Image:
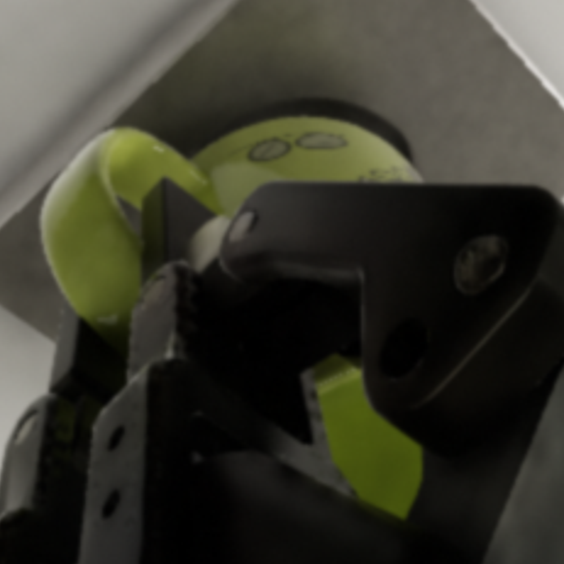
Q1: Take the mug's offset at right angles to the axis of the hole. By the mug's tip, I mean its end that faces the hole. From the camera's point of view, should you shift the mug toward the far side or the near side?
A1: The far side

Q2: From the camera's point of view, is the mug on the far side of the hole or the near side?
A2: The near side

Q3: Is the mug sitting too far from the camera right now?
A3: No

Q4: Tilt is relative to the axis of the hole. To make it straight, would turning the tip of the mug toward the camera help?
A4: Yes

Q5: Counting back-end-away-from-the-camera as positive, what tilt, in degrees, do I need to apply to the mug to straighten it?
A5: 3 degrees

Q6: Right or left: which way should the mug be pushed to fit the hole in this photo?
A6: It should be pushed to the right.

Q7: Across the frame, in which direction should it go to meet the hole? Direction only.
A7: right

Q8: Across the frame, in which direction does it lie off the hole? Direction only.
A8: left
